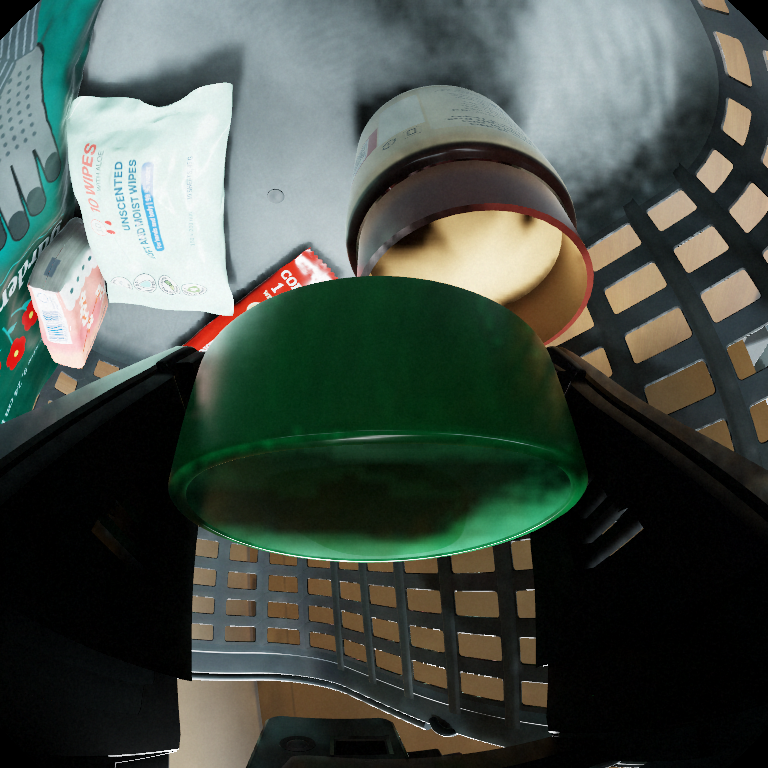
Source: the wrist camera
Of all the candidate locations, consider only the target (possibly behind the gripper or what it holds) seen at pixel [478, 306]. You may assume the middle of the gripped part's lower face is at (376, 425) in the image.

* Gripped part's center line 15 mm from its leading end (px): (378, 501)
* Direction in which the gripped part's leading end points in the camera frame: [-0.03, -0.79, 0.61]
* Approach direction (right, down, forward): [-0.01, -0.88, 0.47]
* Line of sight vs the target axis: 51°
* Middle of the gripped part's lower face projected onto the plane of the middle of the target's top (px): (377, 301)
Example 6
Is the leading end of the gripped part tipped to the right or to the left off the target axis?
Left
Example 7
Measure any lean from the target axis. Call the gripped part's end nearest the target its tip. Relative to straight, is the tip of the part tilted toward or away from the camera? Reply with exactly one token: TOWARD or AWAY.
AWAY
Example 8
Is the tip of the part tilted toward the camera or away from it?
away
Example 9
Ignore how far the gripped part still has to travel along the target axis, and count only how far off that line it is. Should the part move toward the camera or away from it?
away
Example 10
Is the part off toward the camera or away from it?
toward
